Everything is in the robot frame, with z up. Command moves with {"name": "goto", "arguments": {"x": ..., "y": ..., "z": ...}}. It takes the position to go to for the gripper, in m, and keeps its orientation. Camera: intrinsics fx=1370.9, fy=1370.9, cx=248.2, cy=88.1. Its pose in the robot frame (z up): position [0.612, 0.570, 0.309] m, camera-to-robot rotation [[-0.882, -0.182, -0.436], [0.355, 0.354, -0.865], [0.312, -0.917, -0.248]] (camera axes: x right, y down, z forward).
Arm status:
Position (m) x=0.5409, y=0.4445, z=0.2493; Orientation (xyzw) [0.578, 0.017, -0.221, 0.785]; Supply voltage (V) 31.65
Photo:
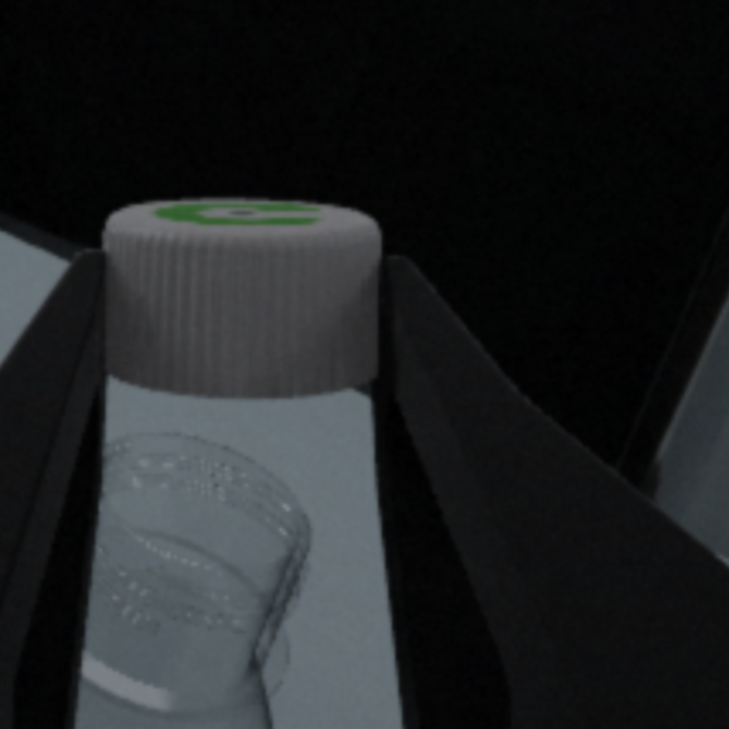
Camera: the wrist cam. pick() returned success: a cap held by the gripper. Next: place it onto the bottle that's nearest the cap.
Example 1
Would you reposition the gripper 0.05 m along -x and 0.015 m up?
{"name": "goto", "arguments": {"x": 0.4909, "y": 0.4445, "z": 0.2643}}
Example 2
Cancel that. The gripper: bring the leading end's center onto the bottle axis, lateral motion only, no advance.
{"name": "goto", "arguments": {"x": 0.5400, "y": 0.4449, "z": 0.2493}}
